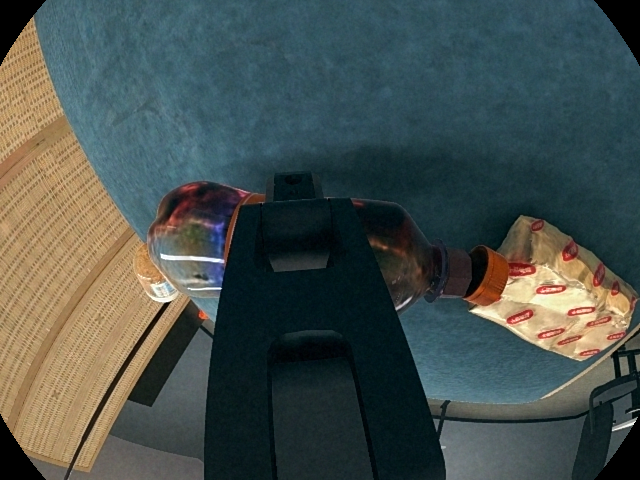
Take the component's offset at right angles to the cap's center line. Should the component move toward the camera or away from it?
away
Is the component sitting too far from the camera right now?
No
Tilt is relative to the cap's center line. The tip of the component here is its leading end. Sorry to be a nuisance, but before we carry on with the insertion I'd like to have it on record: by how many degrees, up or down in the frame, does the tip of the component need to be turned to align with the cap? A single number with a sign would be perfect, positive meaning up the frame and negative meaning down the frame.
-15°
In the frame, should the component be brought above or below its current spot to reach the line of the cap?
Above
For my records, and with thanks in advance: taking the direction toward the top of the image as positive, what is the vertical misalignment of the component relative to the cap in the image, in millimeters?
-3.9 mm
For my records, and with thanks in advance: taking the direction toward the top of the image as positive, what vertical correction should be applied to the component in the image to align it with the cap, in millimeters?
+3.9 mm
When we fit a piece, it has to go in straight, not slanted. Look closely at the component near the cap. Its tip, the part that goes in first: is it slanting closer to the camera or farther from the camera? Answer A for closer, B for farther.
B
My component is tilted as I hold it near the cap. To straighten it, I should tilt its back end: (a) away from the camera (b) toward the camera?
a
